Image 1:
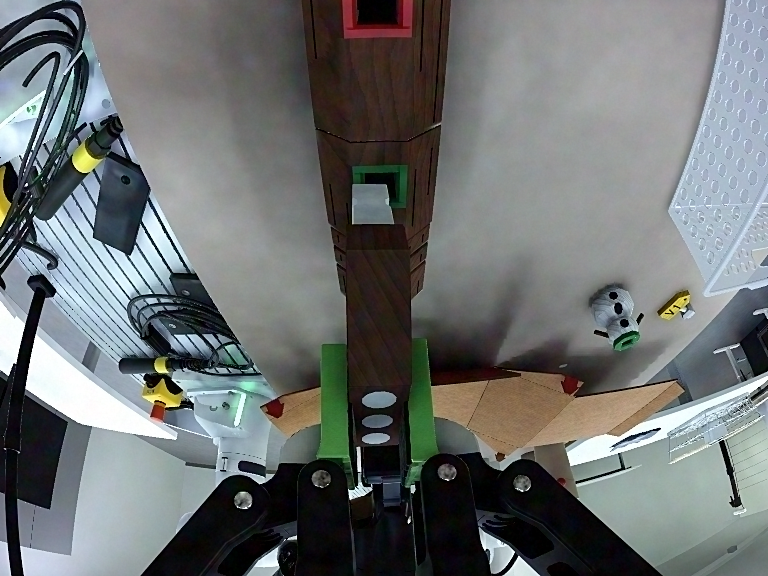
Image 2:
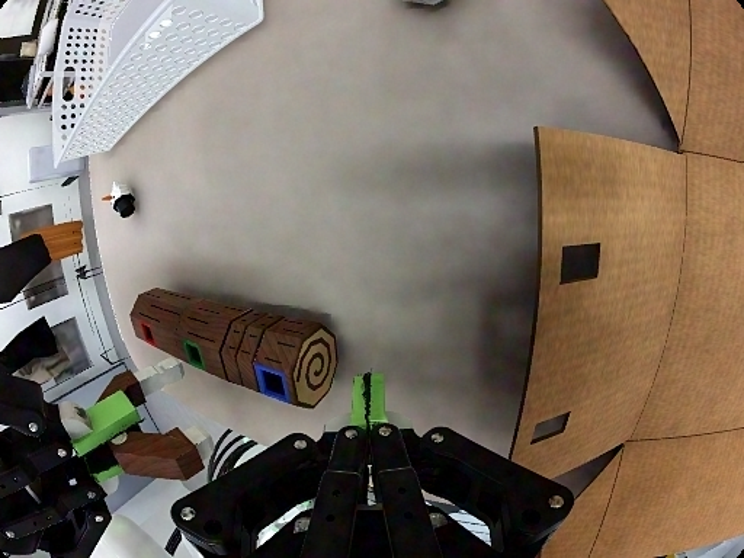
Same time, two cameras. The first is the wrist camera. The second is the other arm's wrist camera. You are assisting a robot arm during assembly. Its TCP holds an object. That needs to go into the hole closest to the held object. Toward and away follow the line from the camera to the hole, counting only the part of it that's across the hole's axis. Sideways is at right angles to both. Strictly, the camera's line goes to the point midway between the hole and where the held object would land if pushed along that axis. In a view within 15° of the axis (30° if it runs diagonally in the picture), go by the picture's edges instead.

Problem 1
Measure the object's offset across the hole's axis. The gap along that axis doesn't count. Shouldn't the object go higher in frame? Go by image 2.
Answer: Yes
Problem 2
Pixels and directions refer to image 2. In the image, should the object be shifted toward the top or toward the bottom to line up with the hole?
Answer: Toward the top
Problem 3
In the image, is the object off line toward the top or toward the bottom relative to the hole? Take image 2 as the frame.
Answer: Toward the bottom
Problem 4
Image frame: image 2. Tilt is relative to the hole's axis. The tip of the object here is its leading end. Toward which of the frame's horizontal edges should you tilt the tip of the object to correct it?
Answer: Toward the top edge
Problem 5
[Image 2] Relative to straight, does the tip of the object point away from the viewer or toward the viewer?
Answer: toward
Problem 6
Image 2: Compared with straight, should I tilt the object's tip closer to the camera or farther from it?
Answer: Farther from the camera.
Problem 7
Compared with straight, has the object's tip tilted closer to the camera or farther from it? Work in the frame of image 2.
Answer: Closer to the camera.
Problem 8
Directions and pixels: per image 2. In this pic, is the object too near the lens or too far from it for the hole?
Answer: Too far
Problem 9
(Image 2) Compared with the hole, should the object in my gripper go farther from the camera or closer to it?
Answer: It should go closer to the camera.
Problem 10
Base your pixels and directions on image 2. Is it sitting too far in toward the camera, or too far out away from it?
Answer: Too far out away from it
